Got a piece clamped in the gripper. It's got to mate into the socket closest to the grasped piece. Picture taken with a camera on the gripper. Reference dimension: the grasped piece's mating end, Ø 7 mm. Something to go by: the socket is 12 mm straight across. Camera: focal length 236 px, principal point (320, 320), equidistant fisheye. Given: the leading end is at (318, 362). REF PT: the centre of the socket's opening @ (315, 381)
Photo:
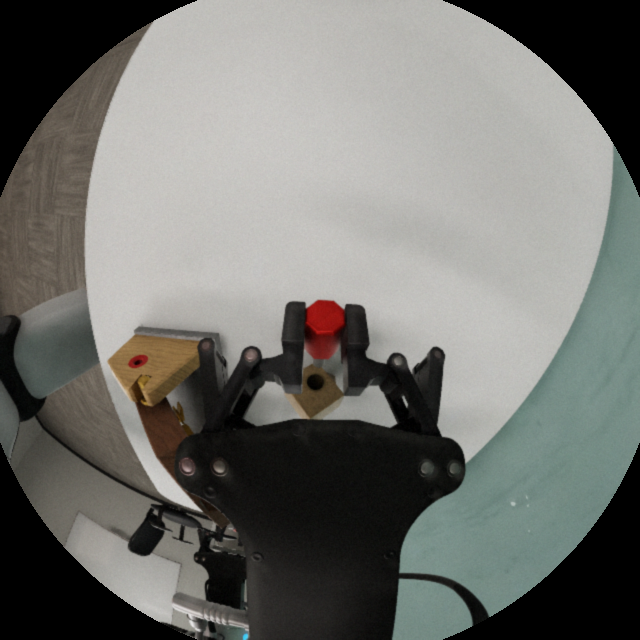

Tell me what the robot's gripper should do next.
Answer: Swing the piece's tail end 9° further from the camera, pivoting on its leading end. Then push it straight in.
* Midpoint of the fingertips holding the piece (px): (324, 311)
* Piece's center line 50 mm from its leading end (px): (324, 321)
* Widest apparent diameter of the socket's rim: 17 px
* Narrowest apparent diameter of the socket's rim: 16 px
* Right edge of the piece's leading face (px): (324, 363)
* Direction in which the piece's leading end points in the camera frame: [-0.06, 0.49, 0.87]
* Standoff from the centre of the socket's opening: 28 mm
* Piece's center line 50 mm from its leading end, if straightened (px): (327, 305)
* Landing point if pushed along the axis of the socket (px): (315, 381)
